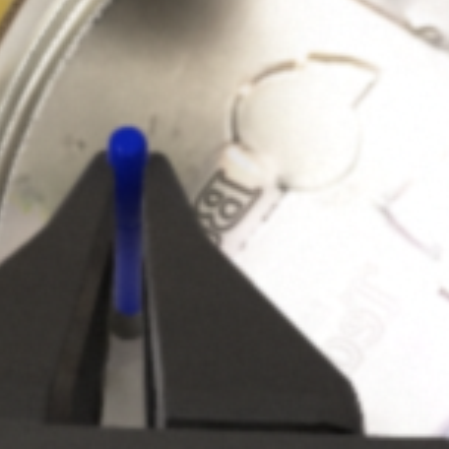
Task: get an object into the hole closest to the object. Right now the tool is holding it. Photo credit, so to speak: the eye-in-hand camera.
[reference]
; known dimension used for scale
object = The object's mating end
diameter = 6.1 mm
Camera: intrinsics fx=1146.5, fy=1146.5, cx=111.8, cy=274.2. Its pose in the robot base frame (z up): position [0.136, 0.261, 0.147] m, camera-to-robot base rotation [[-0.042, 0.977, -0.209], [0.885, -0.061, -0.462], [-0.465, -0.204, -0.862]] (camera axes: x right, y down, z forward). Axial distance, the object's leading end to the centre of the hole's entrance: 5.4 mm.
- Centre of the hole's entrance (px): (127,325)
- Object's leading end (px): (130,301)
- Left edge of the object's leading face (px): (114,298)
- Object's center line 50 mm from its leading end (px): (128,160)
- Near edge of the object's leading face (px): (127,315)
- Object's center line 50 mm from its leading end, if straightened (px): (172,123)
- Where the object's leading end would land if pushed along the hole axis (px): (126,316)
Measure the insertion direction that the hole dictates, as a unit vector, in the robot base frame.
[0.40, -0.51, -0.76]
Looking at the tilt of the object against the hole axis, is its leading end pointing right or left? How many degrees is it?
Right, 6.0°
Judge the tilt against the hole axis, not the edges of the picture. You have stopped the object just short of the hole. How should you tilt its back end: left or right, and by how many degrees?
Right, 6.0°
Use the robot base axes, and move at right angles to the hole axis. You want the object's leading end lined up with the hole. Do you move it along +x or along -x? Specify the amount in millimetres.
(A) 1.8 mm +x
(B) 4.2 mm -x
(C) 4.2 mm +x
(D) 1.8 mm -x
A
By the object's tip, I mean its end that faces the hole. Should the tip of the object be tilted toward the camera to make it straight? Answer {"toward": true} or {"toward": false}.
{"toward": true}
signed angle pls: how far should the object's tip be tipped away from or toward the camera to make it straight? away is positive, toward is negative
-10.2°
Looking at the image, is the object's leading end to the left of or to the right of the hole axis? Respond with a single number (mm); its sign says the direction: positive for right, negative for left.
-0.5
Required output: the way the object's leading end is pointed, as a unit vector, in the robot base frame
[0.26, -0.42, -0.87]
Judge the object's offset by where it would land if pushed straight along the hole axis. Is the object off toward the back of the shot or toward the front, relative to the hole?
Toward the back
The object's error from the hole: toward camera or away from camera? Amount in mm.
Away from camera, 1.9 mm.
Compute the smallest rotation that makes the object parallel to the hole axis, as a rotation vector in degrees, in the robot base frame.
[-7, -9, 2]
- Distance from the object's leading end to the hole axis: 1.9 mm
